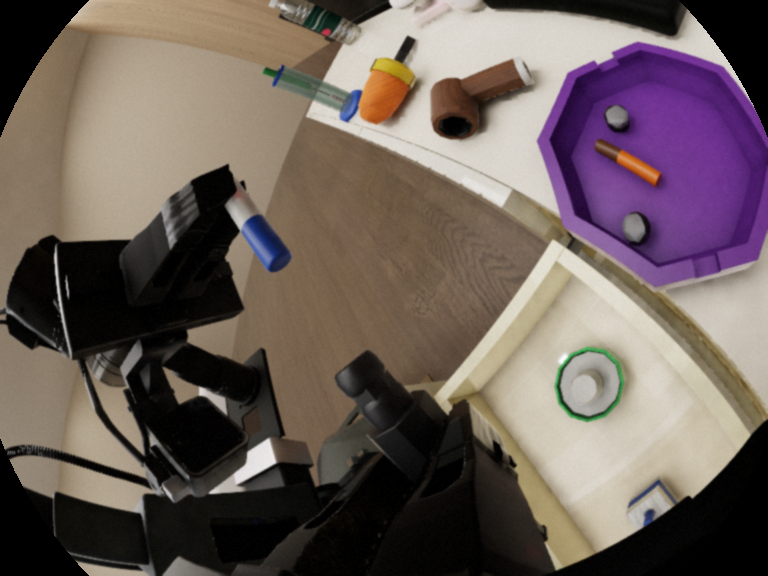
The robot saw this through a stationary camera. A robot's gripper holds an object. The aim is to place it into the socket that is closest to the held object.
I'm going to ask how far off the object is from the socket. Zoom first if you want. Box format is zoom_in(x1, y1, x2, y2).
zoom_in(130, 160, 410, 440)
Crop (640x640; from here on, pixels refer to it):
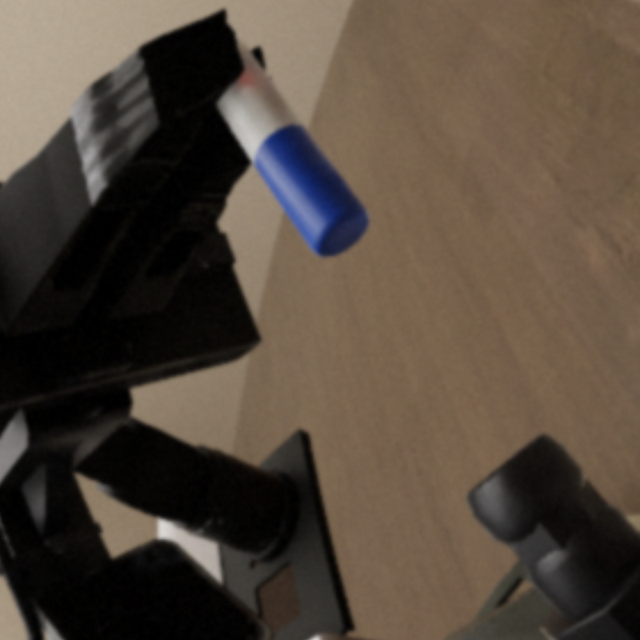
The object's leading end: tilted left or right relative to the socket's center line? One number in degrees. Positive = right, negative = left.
0
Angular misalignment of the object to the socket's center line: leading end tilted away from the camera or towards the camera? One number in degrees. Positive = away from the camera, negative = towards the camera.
-1
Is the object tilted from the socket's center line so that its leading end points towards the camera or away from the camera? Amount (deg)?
towards, 1°
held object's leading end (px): (344, 237)
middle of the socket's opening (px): (505, 464)
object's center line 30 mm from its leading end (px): (242, 91)
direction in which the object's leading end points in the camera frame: [0.65, 0.75, -0.14]
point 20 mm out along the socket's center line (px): (404, 338)
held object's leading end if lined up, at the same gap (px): (338, 250)
